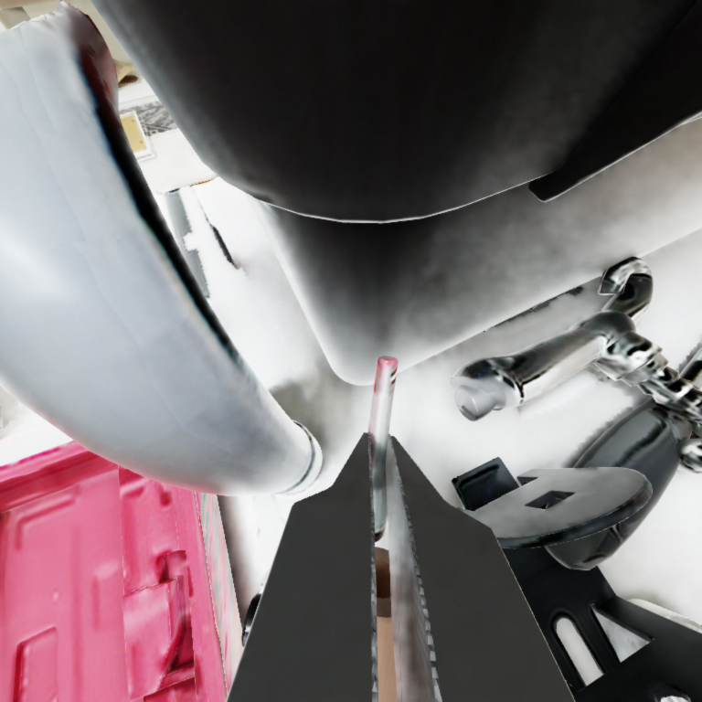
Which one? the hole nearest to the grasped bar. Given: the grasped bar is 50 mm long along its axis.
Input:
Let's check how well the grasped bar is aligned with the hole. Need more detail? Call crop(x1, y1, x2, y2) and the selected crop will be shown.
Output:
crop(210, 340, 510, 640)
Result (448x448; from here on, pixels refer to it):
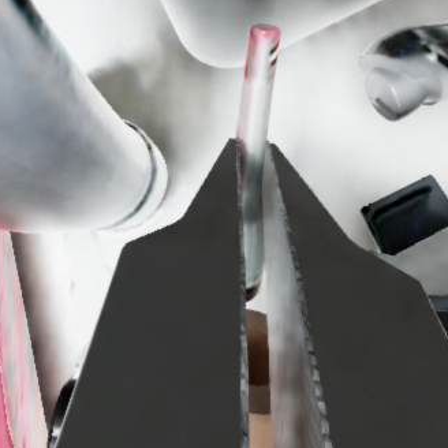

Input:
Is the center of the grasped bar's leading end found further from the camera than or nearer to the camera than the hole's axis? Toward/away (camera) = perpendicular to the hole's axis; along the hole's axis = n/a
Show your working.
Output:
Leading end at (235,285), hole at (249,353)
Gap along the axis ≈ 3.7 mm
Pushed straight in, it lands at (232,304)
Its miss has a component of 43.5 px further from the camera
Scale that way ≈ 4.45 px/mm
Offset = 43.5 / 4.45 = 9.8 mm
Final answer: further

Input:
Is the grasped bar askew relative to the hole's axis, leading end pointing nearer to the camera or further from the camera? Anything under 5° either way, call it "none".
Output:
none

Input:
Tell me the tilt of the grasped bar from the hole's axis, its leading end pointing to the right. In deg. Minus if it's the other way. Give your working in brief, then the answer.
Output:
Leading end at (235,285)
50 mm back along its center line: (270,26)
If it were straight, that would be at (271,25)
The difference has a component of 0.1 px to the left
At about 5.66 px/mm, that's 0.1 / 5.66 = 0.0 mm
Its tail end leans asin(0.0 / 50) = 0° that way
Final answer: 0
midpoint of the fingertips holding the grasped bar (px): (249,145)
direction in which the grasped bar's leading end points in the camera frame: [-0.11, 0.99, 0.13]
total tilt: 4°
